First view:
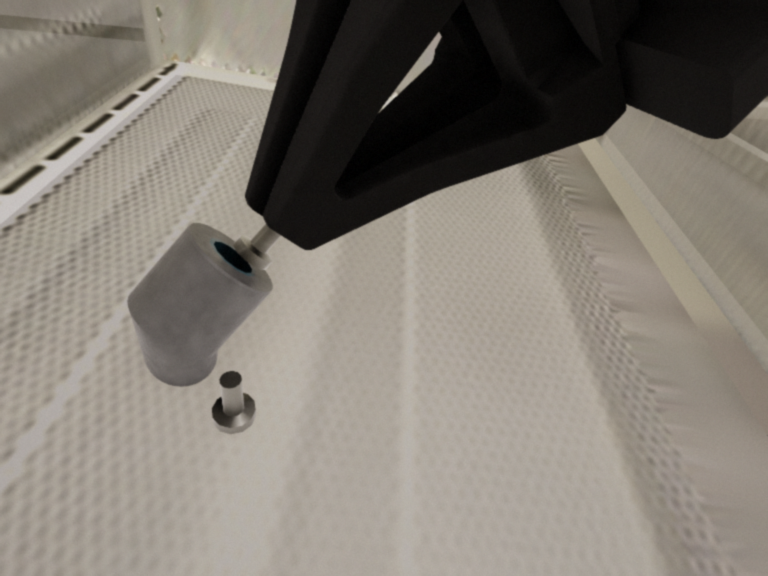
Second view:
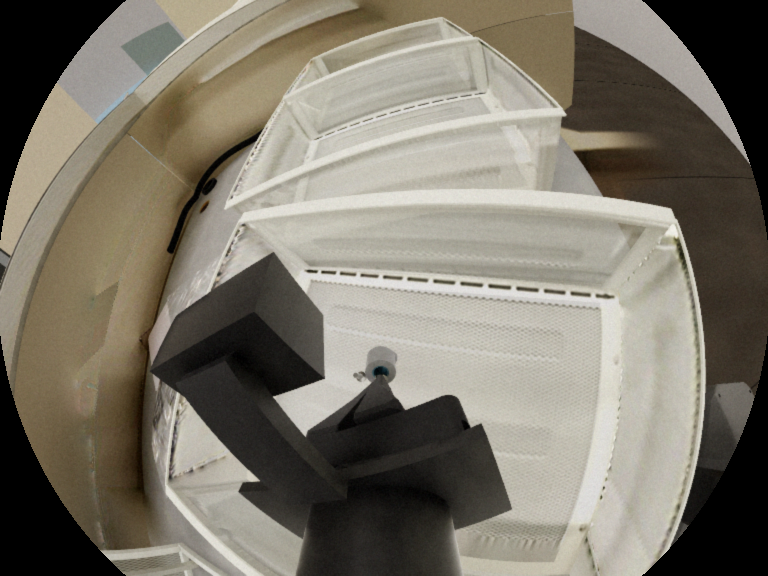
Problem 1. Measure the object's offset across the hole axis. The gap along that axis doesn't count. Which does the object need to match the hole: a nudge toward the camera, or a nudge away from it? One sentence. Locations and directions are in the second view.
It needs a nudge toward the camera.
